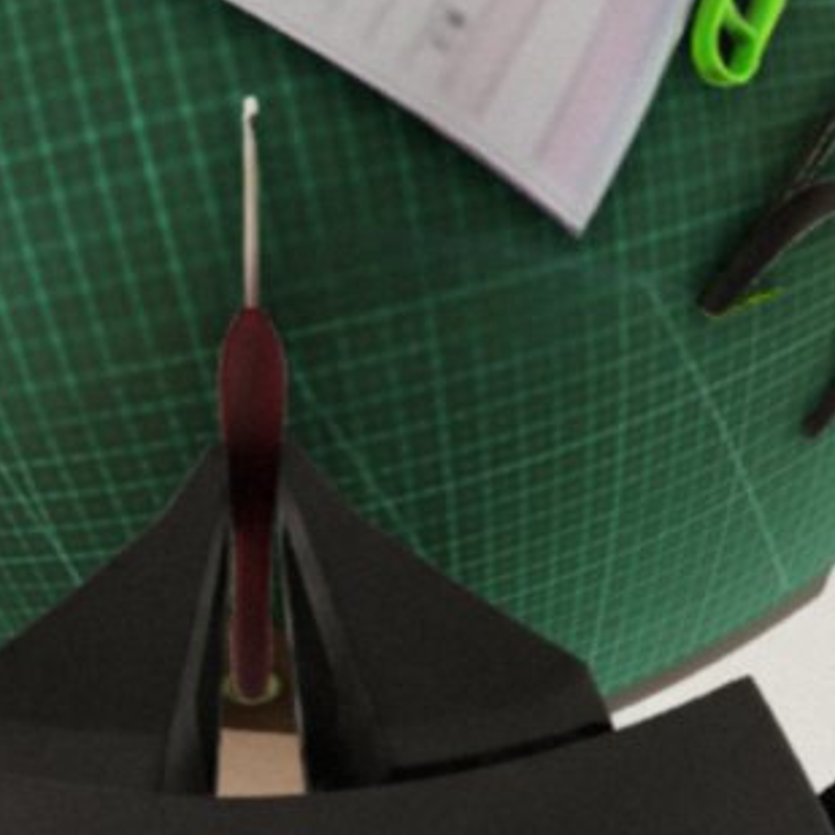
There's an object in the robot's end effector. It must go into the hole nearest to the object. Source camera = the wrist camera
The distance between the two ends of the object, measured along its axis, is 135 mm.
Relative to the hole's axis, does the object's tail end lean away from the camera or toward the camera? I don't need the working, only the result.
away

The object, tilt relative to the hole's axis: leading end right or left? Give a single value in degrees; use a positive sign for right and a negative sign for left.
0.5

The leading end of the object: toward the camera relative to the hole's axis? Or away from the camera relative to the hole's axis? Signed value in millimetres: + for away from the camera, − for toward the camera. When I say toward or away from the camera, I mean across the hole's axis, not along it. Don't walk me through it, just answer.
-5.4

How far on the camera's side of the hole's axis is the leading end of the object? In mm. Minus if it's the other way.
5.4

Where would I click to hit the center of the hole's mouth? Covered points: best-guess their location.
(251, 685)

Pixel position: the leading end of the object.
(251, 696)

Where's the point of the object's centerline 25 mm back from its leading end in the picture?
(252, 630)

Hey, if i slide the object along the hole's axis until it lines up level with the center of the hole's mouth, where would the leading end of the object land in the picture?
(251, 702)
